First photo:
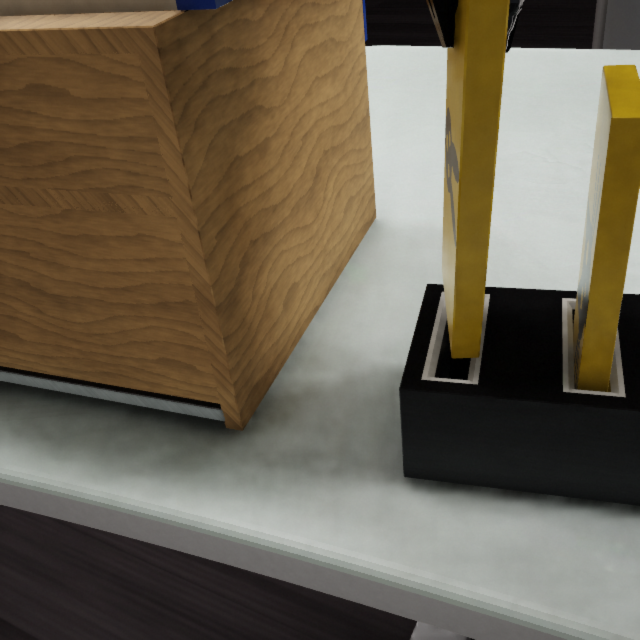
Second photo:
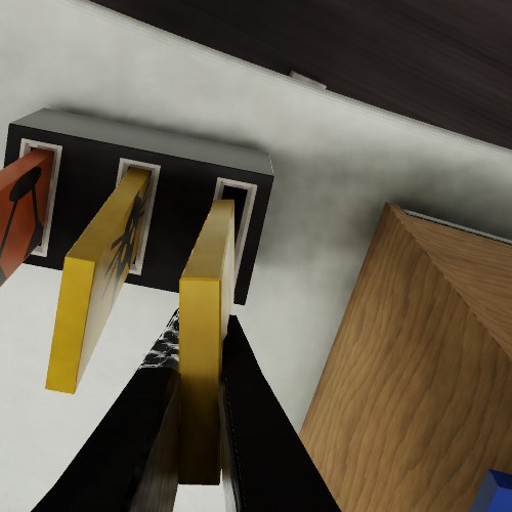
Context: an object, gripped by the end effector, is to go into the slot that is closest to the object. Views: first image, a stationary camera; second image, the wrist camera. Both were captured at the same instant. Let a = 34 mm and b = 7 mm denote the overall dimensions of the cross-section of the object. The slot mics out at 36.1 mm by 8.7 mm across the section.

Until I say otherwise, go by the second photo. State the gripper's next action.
Swing the object's back end 11.5 deg away from the camera, pivoting on its leading end. Roll it 11.3 deg clockwise, as seen from its back end. Move the object 2.0 mm towards the camera. Then guide it straight in.

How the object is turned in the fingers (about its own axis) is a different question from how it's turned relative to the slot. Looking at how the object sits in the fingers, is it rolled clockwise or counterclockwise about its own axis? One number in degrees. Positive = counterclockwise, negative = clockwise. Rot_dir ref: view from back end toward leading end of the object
-0.2
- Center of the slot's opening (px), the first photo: [458, 333]
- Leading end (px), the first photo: [459, 311]
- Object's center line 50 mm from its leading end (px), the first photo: [467, 152]
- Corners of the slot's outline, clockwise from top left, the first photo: [446, 295], [483, 297], [471, 379], [429, 375]
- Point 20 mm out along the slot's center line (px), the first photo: [458, 270]
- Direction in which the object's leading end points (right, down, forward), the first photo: [0.10, 0.69, 0.72]
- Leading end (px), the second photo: [224, 249]
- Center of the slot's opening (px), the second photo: [225, 236]
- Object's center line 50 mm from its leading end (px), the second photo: [215, 297]
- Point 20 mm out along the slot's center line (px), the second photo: [224, 262]
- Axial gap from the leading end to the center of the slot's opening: 6.1 mm
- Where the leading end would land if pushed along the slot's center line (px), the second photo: [224, 241]
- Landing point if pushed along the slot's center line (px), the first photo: [459, 329]
